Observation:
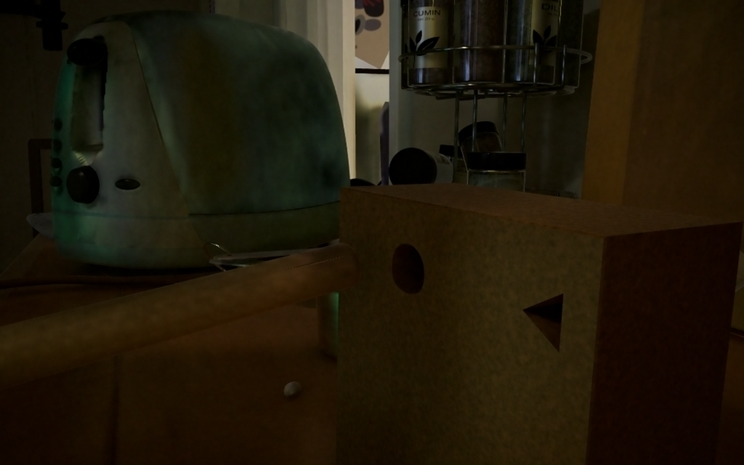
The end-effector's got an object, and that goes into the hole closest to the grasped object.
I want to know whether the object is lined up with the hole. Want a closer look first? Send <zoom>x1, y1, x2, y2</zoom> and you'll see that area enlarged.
<zoom>240, 130, 490, 380</zoom>
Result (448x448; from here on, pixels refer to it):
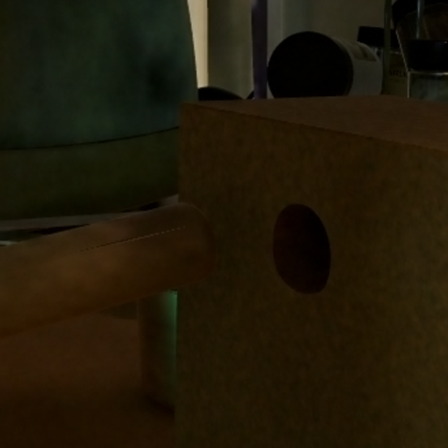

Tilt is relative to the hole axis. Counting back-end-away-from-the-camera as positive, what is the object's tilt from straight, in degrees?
2.0 degrees

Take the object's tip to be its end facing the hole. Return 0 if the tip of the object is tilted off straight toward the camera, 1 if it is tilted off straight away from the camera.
0

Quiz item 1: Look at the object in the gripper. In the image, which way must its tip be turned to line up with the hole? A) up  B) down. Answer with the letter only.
B

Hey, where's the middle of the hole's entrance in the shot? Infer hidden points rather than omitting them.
(300, 251)

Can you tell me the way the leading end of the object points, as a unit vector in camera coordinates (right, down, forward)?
[0.84, -0.20, 0.50]

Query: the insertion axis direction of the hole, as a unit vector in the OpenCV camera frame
[0.85, -0.07, 0.53]

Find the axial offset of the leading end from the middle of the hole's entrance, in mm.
15.0 mm

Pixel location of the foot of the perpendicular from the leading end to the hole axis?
(206, 262)

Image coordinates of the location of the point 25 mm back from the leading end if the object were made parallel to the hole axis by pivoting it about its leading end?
(23, 259)

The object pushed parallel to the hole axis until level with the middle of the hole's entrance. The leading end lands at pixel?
(299, 229)
